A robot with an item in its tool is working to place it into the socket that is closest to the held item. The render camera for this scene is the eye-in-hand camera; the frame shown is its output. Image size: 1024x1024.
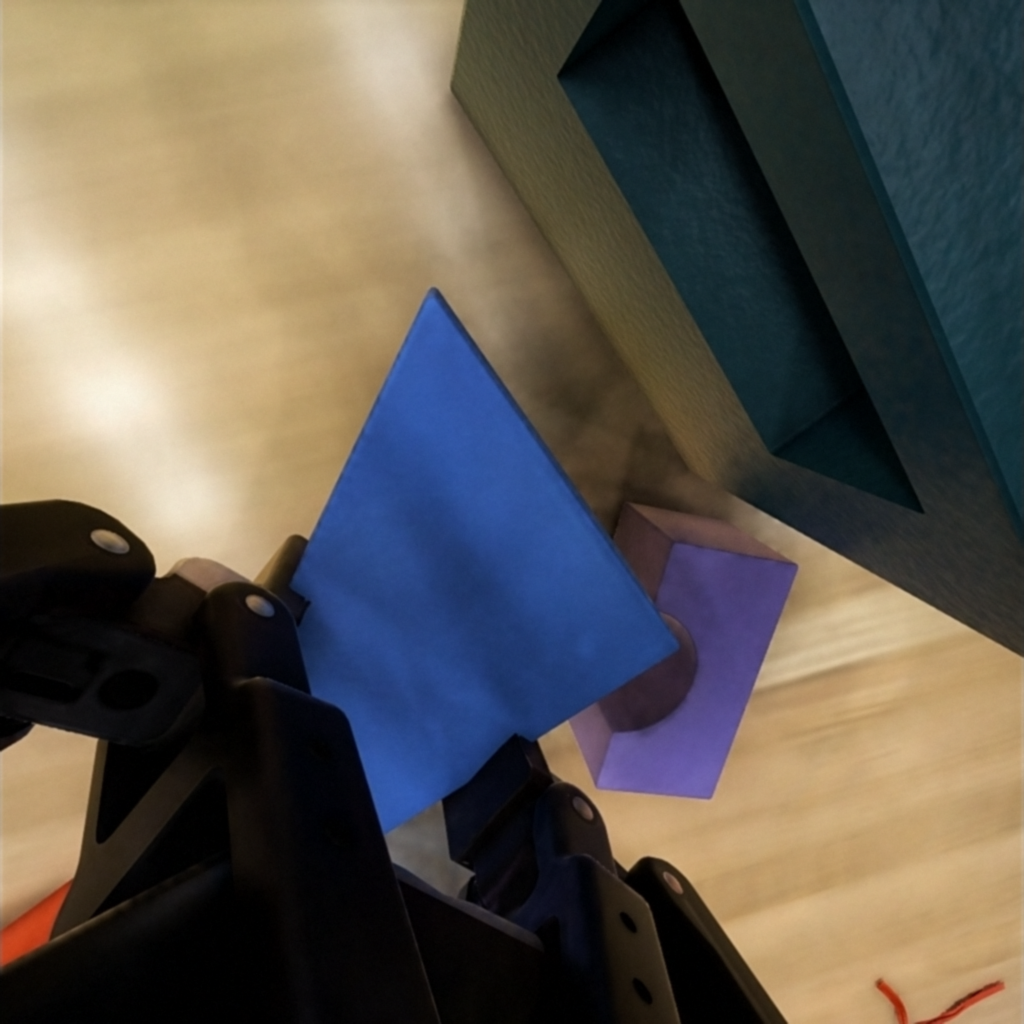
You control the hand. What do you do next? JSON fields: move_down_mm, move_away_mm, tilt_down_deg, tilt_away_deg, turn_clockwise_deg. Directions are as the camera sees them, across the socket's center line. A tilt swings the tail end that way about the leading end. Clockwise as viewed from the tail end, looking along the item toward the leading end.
{"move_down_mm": -6.3, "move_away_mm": -22.4, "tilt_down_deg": 2, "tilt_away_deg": -4, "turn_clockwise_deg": -2}
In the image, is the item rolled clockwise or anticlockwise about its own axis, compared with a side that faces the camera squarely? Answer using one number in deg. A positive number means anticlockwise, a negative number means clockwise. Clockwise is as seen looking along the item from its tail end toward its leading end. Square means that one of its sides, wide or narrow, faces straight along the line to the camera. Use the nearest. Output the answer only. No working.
-20
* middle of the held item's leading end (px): [555, 461]
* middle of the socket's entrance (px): [729, 281]
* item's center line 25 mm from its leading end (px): [447, 535]
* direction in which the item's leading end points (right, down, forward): [0.82, -0.56, -0.13]
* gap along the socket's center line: 34.8 mm
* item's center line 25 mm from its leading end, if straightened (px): [448, 540]
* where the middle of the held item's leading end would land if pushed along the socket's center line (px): [708, 346]
